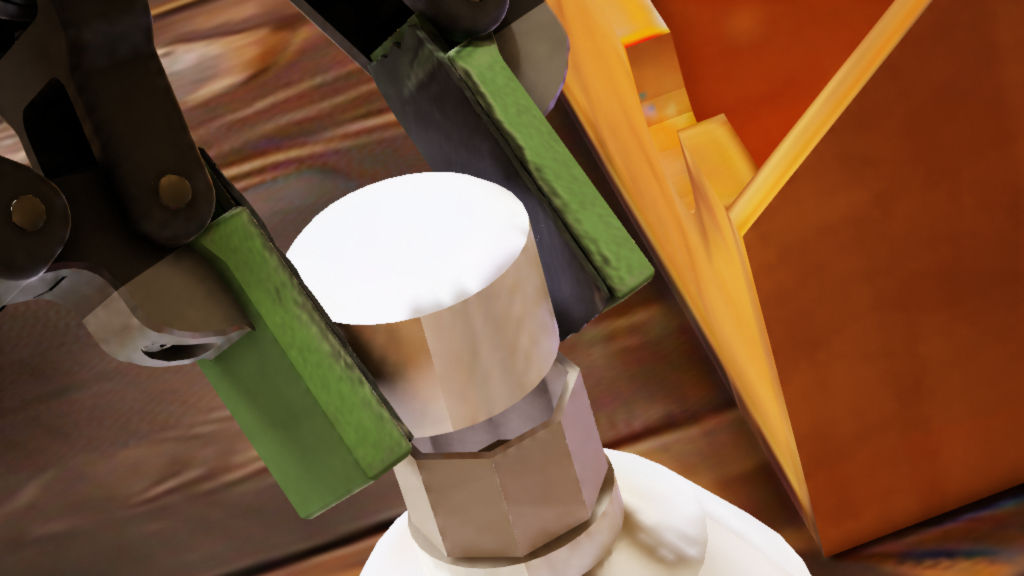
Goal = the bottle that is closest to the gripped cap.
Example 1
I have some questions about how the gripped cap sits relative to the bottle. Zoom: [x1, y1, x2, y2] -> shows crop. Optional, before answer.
[250, 176, 650, 576]
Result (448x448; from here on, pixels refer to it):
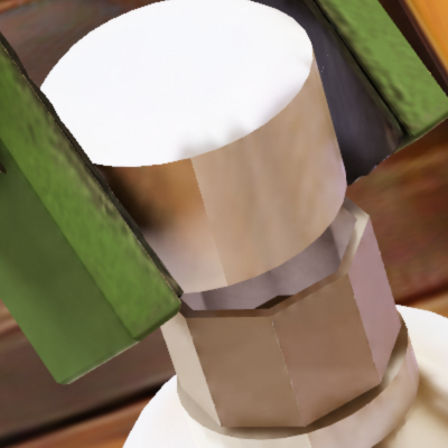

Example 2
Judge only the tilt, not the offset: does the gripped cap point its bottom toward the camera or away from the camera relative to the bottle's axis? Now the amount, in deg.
1° toward

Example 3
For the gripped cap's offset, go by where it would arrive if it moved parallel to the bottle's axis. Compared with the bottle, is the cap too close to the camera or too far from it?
Too far

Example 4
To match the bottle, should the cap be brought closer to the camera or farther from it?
Closer

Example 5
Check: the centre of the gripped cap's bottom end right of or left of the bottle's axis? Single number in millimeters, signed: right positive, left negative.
-4

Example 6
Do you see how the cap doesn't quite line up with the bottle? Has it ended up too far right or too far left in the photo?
It's ended up too far left.

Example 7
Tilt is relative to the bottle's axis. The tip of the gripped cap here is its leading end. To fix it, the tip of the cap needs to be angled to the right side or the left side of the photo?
It needs to be angled to the right side.

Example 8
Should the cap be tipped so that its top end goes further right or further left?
left
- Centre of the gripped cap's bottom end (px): (210, 207)
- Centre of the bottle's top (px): (256, 245)
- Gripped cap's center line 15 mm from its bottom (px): (180, 104)
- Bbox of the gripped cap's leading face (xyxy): [75, 125, 345, 294]
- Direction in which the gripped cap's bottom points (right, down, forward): [0.22, 0.81, 0.55]
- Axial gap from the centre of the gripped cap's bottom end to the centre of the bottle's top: 6 mm
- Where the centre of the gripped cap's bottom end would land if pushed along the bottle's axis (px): (223, 247)
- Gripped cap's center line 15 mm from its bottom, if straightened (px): (177, 107)
